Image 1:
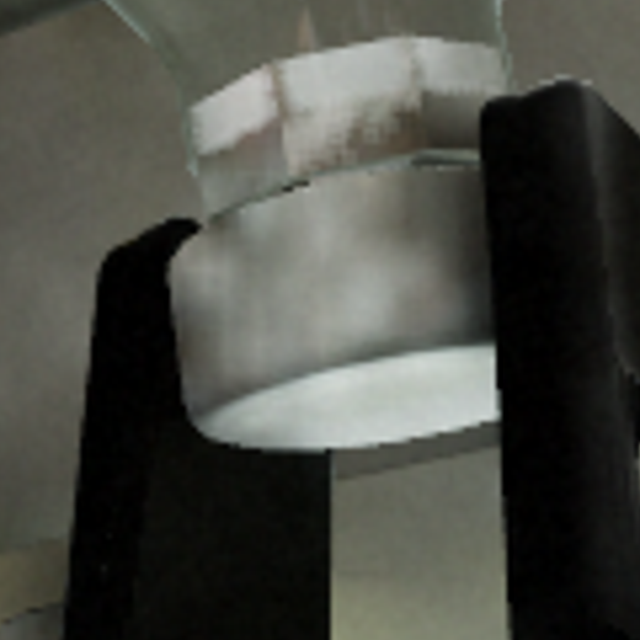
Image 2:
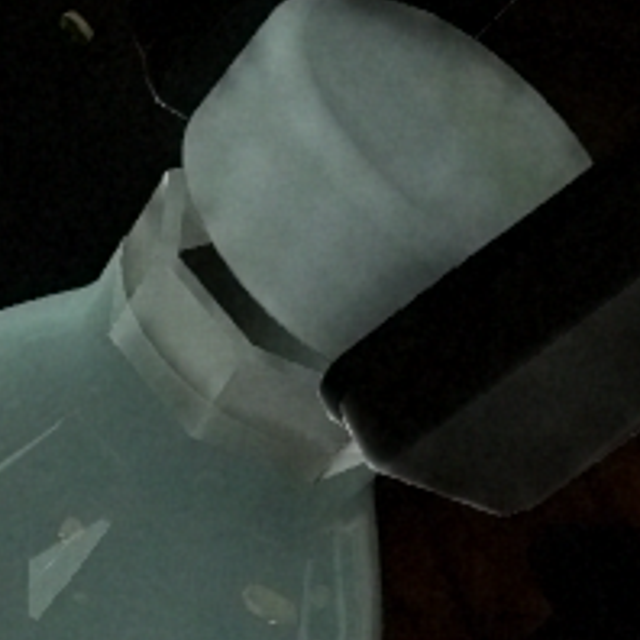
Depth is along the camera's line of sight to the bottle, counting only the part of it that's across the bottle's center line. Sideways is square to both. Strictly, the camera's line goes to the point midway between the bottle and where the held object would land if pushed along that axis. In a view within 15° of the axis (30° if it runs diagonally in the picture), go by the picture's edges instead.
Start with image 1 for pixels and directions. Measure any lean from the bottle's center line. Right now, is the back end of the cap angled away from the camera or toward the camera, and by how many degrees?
Toward the camera, 6 degrees
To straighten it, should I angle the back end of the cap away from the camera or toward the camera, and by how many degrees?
Away from the camera, 6 degrees
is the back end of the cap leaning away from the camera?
no
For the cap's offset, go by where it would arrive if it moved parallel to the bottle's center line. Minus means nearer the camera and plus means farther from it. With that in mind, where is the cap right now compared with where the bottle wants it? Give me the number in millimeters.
-2.0 mm
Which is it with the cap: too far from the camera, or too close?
Too close to the camera, 2.0 mm.
